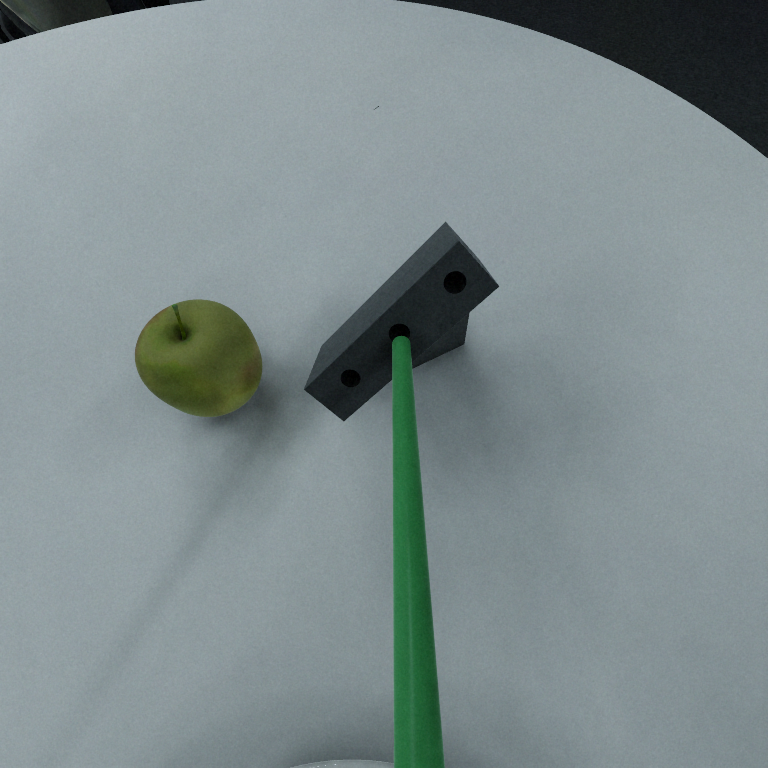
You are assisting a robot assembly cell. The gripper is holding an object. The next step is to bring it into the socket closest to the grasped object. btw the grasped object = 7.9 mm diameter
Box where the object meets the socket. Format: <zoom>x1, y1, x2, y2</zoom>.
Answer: <zoom>370, 290, 470, 390</zoom>
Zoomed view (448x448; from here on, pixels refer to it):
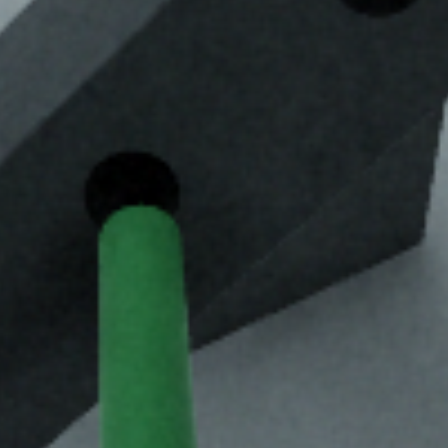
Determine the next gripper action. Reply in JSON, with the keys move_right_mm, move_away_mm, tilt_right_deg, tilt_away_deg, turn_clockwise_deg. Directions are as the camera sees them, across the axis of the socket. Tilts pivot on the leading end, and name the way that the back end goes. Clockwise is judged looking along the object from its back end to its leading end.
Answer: {"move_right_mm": -0.8, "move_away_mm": -2.7, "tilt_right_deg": -1, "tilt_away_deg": -4, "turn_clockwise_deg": 0}
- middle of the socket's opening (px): (131, 195)
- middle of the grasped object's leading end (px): (139, 241)
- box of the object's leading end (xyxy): [99, 205, 180, 277]
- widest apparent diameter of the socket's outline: 96 px
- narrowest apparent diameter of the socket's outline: 89 px
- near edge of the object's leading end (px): (139, 205)
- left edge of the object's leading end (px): (98, 242)
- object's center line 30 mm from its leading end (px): (147, 412)
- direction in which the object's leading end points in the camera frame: [0.01, -0.55, 0.83]
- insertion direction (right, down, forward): [0.03, -0.49, 0.87]
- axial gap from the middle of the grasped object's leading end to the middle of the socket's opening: 5 mm
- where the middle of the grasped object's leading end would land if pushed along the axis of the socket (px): (139, 220)
